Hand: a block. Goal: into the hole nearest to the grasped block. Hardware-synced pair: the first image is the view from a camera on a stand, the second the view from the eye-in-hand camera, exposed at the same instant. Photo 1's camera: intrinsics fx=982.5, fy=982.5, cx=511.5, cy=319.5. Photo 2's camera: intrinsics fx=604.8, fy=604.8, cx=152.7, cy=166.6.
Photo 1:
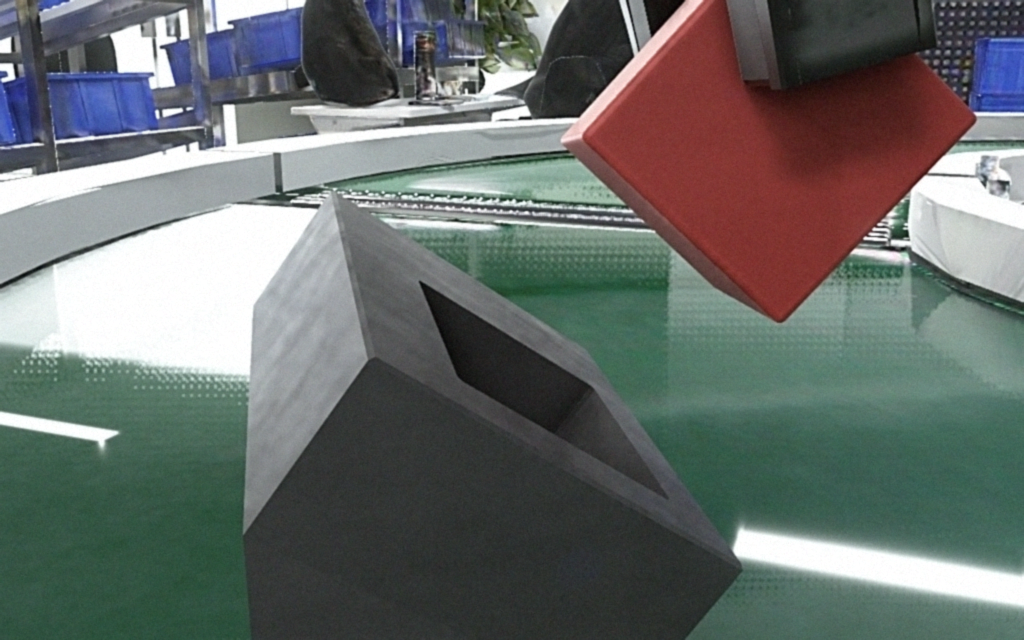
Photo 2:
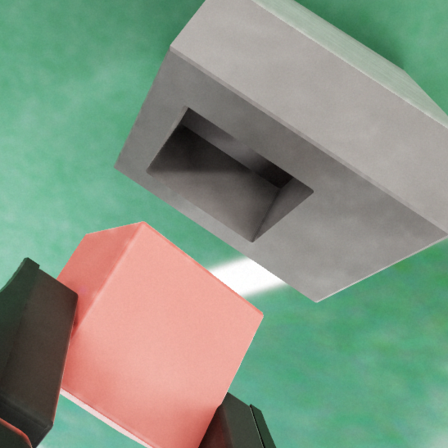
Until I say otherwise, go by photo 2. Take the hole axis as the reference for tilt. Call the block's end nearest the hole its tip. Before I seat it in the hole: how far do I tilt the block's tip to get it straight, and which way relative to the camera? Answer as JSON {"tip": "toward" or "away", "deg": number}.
{"tip": "away", "deg": 8}

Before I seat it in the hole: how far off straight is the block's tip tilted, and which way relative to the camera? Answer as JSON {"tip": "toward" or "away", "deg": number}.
{"tip": "toward", "deg": 8}
